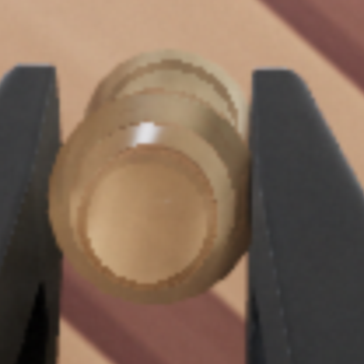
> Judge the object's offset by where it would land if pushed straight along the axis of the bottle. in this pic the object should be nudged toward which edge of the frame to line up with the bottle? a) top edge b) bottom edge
a

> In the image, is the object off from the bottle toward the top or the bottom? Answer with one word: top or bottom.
bottom

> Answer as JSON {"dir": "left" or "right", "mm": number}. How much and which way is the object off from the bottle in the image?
{"dir": "left", "mm": 1}

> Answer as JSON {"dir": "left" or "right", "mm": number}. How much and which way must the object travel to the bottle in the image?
{"dir": "right", "mm": 1}

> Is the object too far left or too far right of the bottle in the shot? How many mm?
Left, 1 mm

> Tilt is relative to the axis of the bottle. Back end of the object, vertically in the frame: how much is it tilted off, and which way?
5°, down
